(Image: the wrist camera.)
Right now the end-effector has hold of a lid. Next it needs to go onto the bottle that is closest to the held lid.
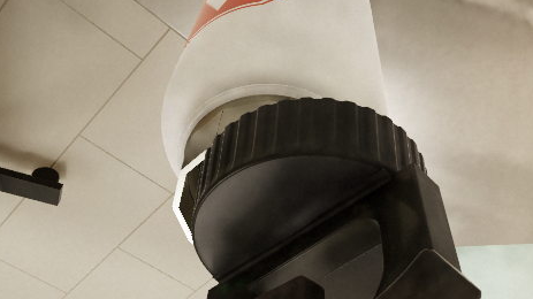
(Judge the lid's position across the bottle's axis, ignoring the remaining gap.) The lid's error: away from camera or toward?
Toward the camera.
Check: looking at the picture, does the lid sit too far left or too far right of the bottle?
Too far right
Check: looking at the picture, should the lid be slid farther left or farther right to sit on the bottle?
Farther left
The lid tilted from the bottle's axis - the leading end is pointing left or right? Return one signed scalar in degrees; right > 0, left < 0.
-1
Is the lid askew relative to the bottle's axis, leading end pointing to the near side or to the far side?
Near side
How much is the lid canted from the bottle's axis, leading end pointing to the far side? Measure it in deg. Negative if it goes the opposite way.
-4
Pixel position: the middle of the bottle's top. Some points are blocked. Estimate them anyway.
(267, 210)
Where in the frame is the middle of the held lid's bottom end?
(314, 187)
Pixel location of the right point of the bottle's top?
(360, 216)
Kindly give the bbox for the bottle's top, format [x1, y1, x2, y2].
[173, 135, 359, 273]
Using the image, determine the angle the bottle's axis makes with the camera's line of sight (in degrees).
43
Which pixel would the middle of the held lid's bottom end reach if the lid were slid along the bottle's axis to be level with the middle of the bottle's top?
(314, 173)
